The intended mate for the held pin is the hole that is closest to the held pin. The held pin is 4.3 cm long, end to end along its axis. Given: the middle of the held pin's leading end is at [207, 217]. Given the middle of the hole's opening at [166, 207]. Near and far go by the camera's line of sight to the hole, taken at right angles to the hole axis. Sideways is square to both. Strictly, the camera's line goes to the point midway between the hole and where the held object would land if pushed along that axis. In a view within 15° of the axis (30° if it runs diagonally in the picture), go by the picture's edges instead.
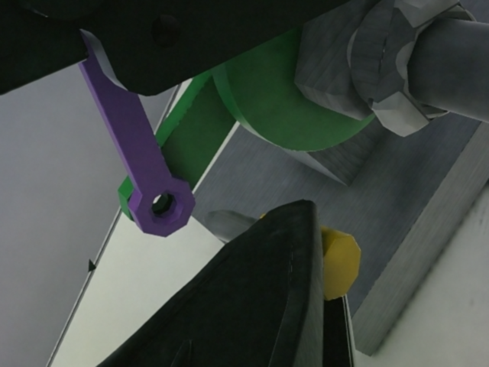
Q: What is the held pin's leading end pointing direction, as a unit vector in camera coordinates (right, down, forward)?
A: [-0.67, -0.20, 0.72]
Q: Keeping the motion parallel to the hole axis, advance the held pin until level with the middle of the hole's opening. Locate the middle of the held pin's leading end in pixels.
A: [167, 186]
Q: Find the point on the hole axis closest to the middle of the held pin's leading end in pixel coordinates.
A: [204, 240]
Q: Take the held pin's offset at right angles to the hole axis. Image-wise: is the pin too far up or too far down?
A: Too far up
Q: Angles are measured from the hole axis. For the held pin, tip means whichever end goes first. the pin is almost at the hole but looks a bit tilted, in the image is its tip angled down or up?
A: its tip is angled down.
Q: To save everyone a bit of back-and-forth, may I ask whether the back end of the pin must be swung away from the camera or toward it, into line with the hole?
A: Toward
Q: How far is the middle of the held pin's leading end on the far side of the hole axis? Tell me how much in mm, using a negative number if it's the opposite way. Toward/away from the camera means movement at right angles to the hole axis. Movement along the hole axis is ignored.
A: -4
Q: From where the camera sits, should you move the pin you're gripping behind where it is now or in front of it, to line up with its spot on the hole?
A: Behind
